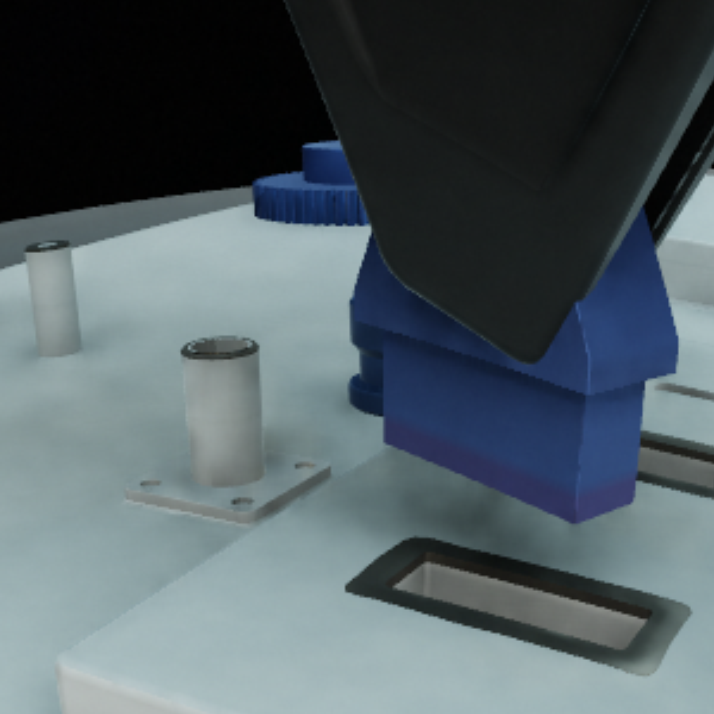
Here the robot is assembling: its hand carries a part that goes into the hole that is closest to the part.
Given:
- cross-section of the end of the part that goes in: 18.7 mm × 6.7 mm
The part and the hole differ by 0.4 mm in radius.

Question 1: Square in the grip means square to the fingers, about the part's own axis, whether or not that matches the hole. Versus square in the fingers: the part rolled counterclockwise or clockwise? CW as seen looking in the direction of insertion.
Clockwise
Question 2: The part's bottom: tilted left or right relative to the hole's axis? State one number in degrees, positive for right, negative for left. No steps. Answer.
-1
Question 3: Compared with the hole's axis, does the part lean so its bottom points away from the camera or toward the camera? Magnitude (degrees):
Away, 1 degree
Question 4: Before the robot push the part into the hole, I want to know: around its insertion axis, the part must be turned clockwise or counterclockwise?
Counterclockwise
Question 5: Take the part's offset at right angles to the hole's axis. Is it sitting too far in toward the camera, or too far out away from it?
Too far out away from it
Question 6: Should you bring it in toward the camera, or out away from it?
In toward the camera
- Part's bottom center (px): (504,470)
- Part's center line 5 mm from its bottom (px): (507,405)
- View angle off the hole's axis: 64 degrees
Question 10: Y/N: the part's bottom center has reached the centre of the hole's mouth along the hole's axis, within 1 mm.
No
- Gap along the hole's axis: 0.0095 m
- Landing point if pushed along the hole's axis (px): (497,588)
